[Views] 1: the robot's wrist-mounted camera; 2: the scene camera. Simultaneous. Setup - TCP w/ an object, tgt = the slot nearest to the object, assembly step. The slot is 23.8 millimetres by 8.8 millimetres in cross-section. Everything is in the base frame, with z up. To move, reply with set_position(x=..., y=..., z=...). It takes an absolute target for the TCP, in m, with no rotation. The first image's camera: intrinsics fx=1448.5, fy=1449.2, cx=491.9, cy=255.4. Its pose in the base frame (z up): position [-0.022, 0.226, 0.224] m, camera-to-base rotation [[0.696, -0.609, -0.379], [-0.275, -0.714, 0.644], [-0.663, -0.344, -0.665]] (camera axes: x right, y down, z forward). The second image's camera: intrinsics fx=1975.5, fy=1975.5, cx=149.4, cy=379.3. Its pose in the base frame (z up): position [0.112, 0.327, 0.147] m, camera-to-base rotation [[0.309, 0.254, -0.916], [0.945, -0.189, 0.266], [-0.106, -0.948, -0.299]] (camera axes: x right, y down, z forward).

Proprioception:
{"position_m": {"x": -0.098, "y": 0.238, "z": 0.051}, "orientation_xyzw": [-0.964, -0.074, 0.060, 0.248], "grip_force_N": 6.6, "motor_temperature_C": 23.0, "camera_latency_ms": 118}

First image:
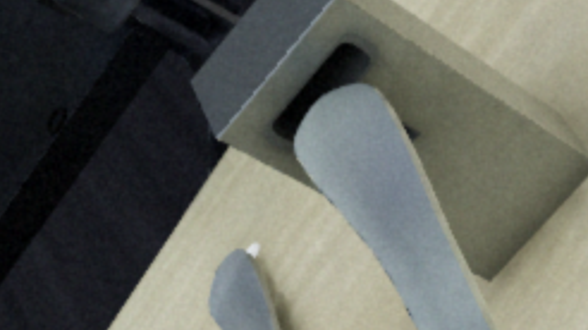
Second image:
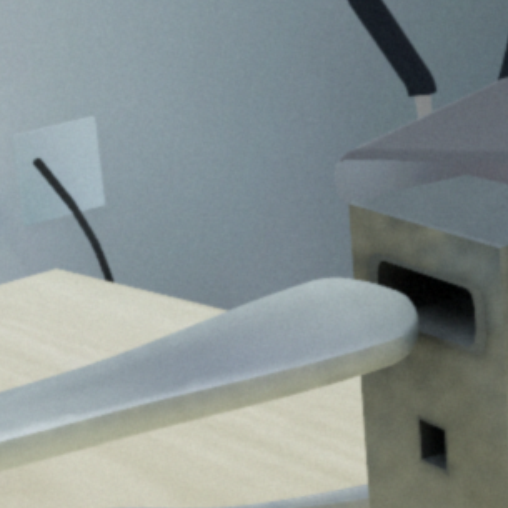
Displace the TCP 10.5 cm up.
set_position(x=-0.098, y=0.238, z=0.156)
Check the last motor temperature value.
23.0 C
